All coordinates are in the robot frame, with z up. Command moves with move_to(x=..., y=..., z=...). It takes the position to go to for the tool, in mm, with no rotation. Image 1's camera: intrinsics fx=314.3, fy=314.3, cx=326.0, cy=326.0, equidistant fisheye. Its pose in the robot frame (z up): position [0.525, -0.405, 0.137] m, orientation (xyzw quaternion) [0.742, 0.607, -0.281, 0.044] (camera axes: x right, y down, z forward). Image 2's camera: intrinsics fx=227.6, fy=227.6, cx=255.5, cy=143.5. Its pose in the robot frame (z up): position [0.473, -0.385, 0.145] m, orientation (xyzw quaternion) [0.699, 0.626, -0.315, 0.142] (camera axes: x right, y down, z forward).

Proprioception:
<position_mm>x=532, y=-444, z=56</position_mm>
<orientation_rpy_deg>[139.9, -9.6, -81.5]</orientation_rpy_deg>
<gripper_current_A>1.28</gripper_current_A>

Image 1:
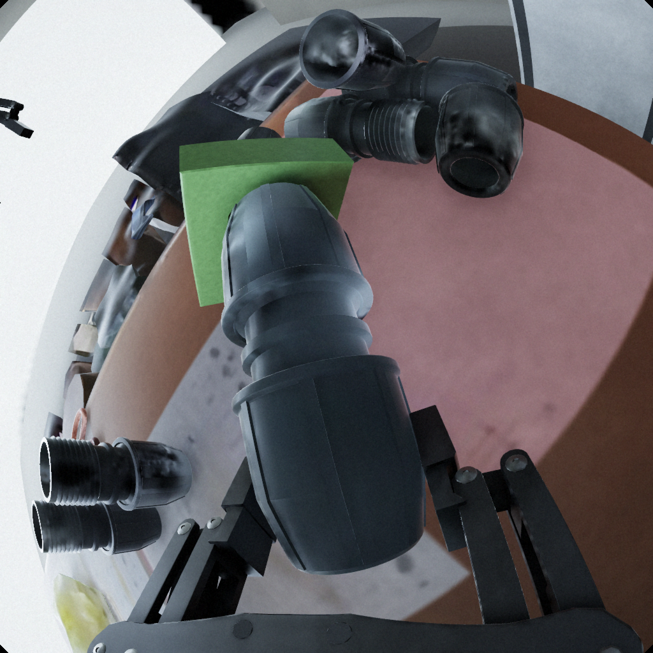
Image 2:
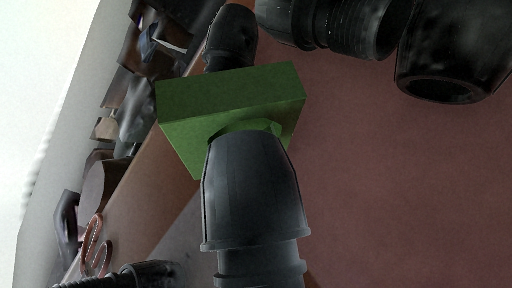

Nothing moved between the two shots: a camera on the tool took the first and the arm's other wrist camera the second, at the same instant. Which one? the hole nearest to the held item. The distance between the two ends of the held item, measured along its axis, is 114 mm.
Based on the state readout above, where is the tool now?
x=532, y=-444, z=56
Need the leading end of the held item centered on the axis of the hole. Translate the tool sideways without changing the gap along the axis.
move_to(x=533, y=-448, z=47)
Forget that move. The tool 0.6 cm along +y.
move_to(x=532, y=-438, z=56)
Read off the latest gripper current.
1.28 A
